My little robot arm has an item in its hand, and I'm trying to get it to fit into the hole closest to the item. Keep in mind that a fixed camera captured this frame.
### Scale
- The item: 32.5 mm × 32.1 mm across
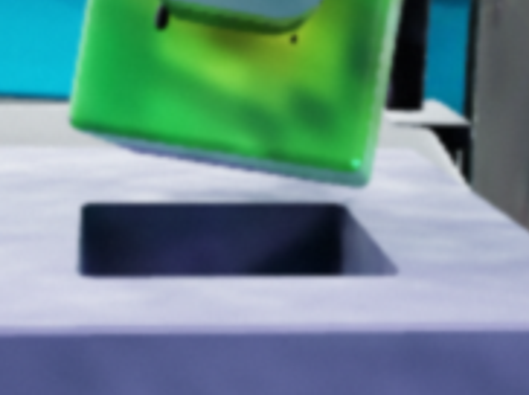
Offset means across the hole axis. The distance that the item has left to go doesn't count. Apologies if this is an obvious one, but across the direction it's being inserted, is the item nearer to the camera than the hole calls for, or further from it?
further
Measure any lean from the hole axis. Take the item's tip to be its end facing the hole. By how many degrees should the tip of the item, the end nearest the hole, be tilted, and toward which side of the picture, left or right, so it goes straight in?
8° to the right
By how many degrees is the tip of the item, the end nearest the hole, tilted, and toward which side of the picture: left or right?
8° to the left
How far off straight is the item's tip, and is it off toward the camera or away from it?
14°, toward the camera
